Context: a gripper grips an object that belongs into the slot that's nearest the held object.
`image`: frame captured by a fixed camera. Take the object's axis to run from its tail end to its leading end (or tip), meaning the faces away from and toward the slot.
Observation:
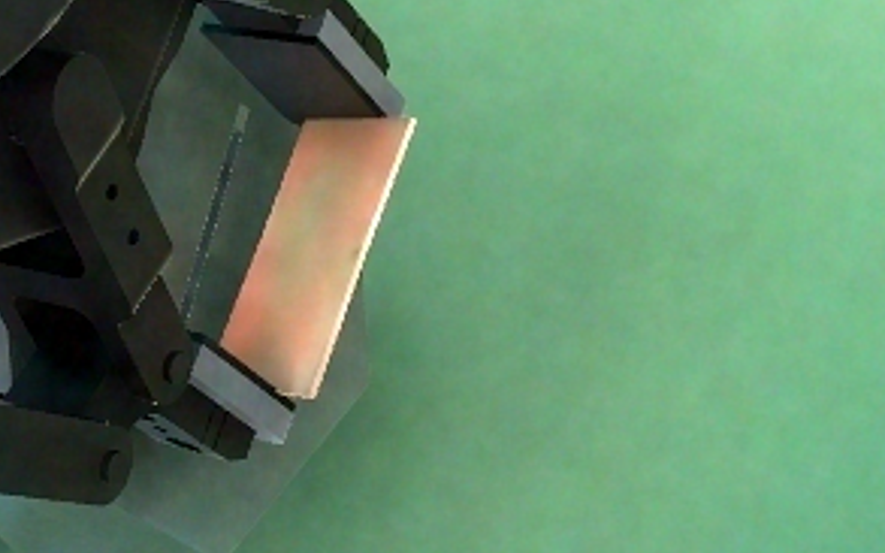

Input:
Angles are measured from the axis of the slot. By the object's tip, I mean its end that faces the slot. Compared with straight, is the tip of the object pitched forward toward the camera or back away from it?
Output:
The tip is pitched back away from the camera.
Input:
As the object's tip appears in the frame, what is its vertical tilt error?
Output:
Tip tilted up
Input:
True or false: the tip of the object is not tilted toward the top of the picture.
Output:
False
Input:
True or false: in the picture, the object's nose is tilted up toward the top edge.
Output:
True
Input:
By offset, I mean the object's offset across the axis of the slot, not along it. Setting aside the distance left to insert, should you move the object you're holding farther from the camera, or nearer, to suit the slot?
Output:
Nearer
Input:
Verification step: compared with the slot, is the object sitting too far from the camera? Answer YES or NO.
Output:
YES
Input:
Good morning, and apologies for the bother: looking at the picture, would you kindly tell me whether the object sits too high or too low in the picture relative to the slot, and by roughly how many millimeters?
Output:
Too high, by 2 mm
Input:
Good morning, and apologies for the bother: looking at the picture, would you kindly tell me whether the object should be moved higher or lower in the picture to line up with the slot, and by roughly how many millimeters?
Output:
Lower, by 2 mm
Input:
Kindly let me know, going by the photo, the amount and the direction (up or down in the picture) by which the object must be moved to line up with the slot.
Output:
Down, 2 mm
